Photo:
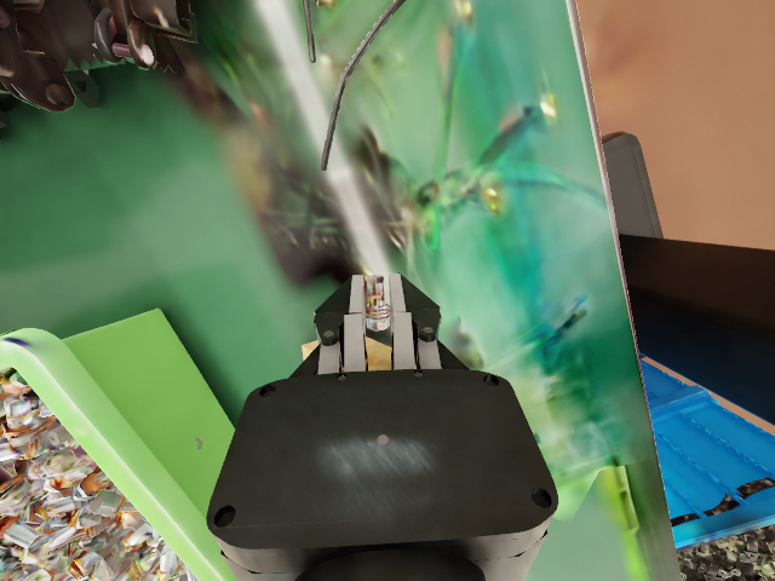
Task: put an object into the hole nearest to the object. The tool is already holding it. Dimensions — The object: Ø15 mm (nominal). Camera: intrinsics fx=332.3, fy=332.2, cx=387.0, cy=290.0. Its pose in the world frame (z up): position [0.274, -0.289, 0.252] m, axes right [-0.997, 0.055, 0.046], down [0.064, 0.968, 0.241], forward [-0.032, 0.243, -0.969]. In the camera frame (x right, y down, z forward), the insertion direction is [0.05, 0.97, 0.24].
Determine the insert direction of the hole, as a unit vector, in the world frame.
[0.00, 1.00, 0.00]
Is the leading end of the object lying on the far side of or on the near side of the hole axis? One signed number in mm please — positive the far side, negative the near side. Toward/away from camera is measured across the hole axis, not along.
-8.8
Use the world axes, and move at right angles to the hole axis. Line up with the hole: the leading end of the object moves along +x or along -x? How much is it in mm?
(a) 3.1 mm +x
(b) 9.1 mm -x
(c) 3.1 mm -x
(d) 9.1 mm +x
d
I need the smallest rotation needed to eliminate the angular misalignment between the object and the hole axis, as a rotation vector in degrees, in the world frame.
[0, 0, 0]
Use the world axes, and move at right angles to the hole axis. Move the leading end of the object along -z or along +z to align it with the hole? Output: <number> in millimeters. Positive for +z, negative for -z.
-8.6
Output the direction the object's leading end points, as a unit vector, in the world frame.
[0.00, 1.00, 0.00]
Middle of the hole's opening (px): (366, 360)
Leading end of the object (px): (378, 327)
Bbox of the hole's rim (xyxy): [353, 354, 379, 366]
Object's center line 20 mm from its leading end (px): (376, 294)
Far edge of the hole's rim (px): (366, 354)
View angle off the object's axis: 70 deg
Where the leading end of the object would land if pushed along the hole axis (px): (380, 365)
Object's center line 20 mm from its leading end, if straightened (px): (376, 294)
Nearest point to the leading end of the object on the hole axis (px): (363, 323)
